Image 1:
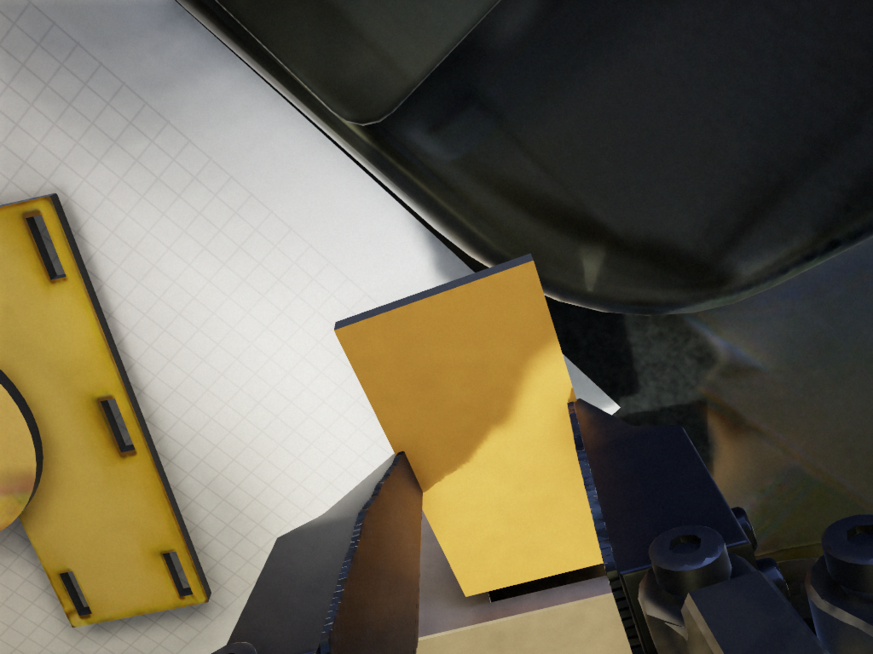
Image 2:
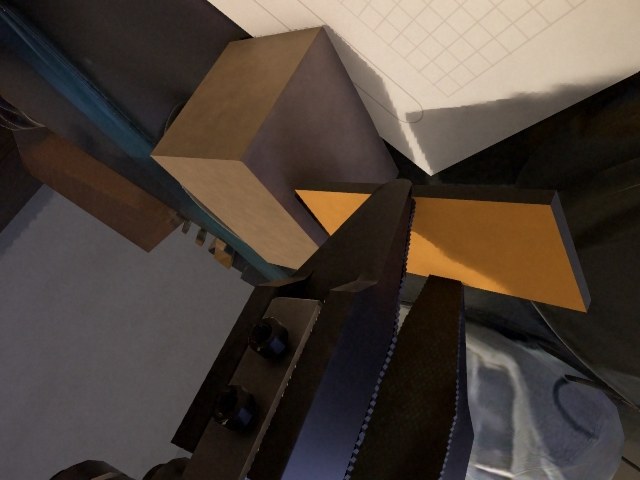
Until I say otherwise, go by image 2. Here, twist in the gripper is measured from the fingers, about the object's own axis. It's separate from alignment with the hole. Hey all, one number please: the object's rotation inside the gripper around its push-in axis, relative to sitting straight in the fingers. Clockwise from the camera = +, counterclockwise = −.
-2°
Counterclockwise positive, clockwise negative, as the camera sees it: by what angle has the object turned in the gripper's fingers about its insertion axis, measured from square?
2°
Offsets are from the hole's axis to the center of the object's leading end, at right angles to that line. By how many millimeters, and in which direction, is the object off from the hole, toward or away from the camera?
5.1 mm toward the camera
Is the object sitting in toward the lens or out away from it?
in
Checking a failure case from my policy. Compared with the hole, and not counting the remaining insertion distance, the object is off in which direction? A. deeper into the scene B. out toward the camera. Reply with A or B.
B
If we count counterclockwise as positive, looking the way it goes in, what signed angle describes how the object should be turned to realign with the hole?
4°
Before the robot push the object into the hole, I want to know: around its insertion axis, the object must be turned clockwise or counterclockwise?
Counterclockwise
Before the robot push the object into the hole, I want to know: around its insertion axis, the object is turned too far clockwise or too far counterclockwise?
Too far clockwise
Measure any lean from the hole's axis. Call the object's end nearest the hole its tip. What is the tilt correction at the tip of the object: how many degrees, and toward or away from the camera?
8° toward the camera
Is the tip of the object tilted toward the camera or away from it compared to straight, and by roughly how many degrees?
Away from the camera, 8°
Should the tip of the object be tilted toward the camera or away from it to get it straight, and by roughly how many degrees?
Toward the camera, 8°
